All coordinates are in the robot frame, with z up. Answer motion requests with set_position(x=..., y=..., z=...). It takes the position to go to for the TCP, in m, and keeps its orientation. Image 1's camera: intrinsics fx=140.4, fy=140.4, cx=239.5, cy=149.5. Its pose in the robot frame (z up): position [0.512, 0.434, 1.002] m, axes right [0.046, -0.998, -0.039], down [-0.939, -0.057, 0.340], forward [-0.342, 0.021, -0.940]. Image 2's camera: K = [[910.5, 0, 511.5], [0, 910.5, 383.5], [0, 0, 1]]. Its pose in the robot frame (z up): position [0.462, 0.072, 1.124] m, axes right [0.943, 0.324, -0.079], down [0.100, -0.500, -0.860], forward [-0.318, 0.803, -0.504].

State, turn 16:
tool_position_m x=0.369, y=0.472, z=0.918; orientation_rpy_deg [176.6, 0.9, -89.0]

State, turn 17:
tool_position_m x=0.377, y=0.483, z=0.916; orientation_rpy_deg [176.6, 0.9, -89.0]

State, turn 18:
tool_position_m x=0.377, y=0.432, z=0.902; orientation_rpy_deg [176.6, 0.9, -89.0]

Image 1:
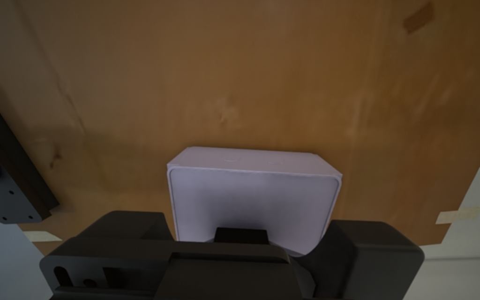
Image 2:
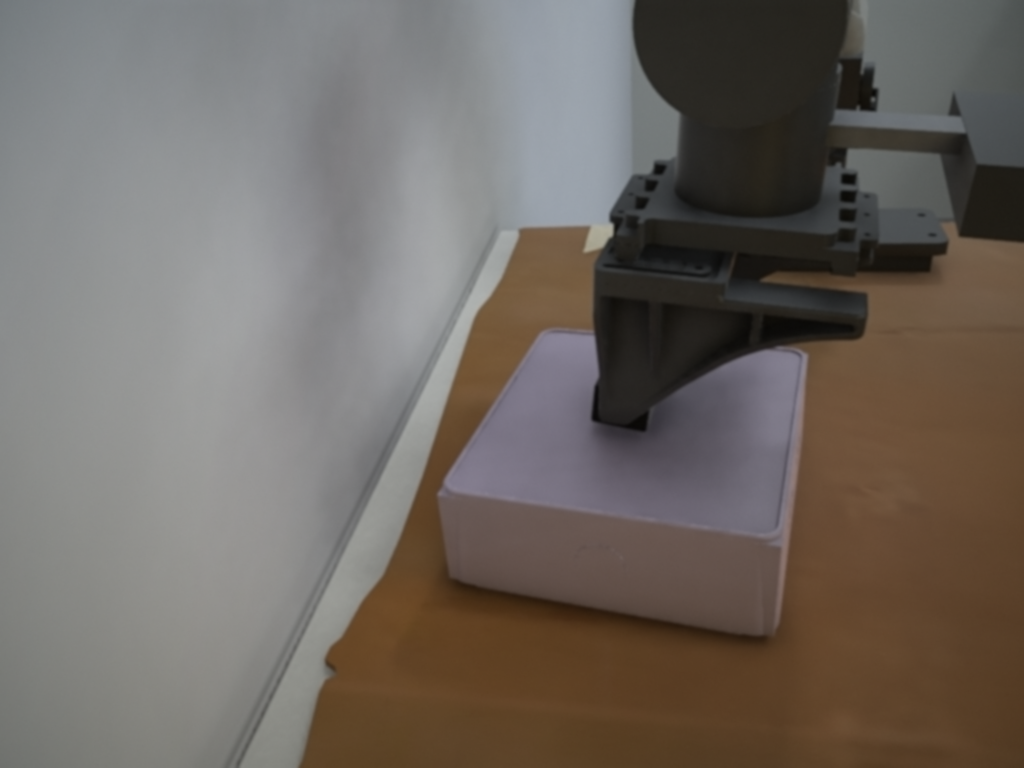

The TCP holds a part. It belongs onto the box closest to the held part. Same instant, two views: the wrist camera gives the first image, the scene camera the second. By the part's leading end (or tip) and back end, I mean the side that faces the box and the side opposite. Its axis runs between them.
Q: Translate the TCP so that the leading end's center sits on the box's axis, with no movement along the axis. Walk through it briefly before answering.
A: Now at x=0.377, y=0.432, z=0.902
Move by x=0.006, y=-0.007, z=0.000
x: 0.377 + 0.006 = 0.383
y: 0.432 - 0.007 = 0.425
z: 0.902 + 0.000 = 0.902
So: set_position(x=0.383, y=0.425, z=0.902)
